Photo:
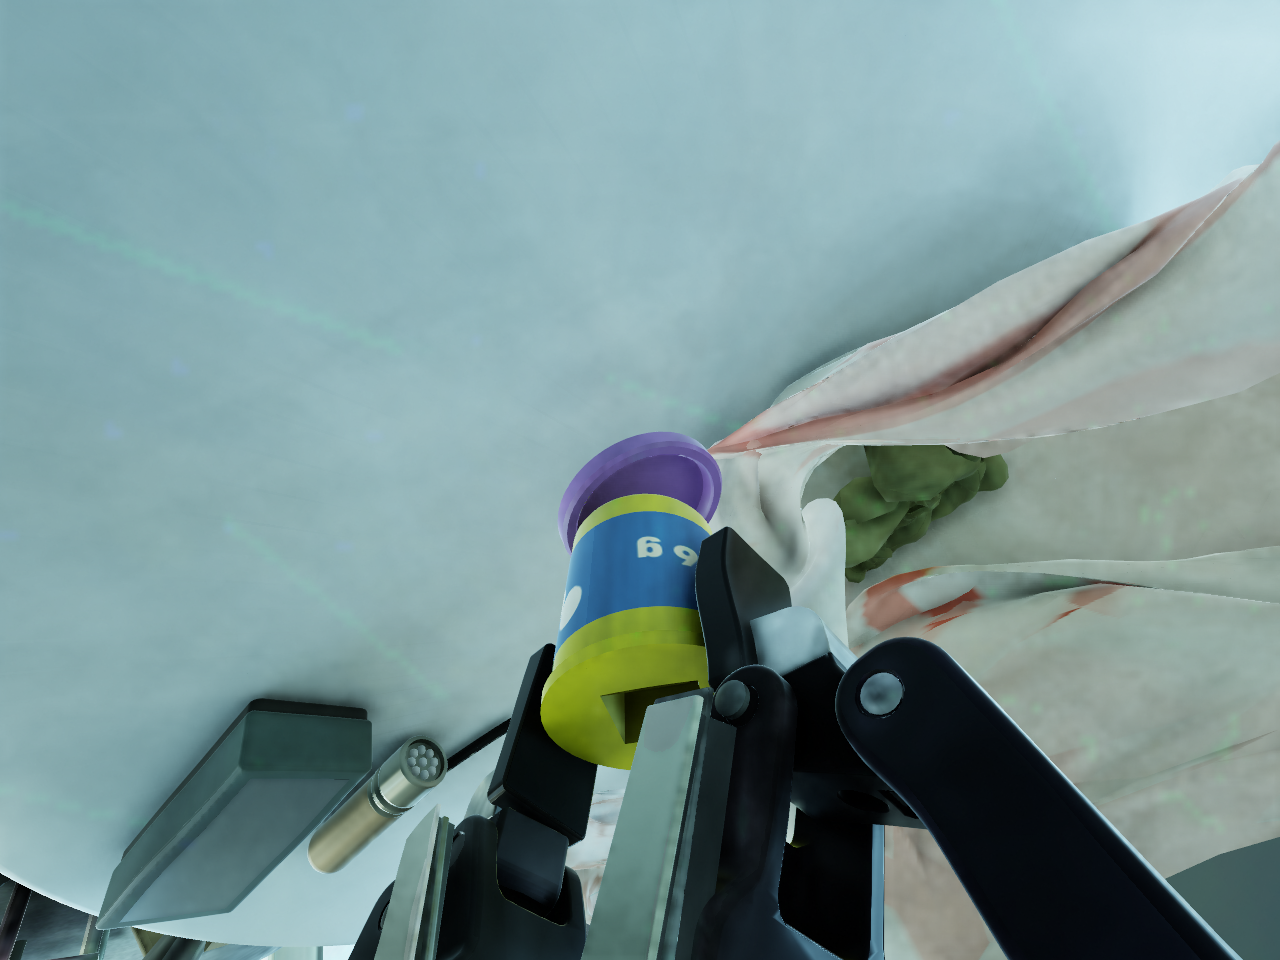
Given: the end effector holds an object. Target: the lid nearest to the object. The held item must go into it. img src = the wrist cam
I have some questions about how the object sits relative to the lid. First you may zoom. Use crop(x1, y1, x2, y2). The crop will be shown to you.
crop(460, 420, 830, 790)
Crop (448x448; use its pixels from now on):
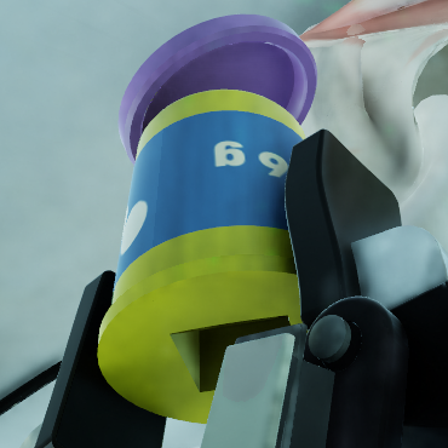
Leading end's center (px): (222, 153)
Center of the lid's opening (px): (226, 116)
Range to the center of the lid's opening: 15.8 cm
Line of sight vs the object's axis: 45°
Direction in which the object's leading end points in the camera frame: [-0.03, -0.61, 0.79]
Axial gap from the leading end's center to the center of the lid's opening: 13 mm
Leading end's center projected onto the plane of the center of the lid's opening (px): (200, 114)
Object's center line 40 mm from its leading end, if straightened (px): (307, 310)
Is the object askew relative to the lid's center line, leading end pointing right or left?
Right
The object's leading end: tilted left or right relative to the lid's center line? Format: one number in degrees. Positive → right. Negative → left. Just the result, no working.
18
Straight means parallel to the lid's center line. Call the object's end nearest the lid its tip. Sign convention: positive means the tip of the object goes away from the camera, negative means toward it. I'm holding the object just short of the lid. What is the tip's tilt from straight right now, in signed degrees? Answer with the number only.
11
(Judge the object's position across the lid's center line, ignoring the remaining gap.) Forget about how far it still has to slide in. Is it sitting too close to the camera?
Yes
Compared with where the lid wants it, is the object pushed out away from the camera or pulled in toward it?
Pulled in
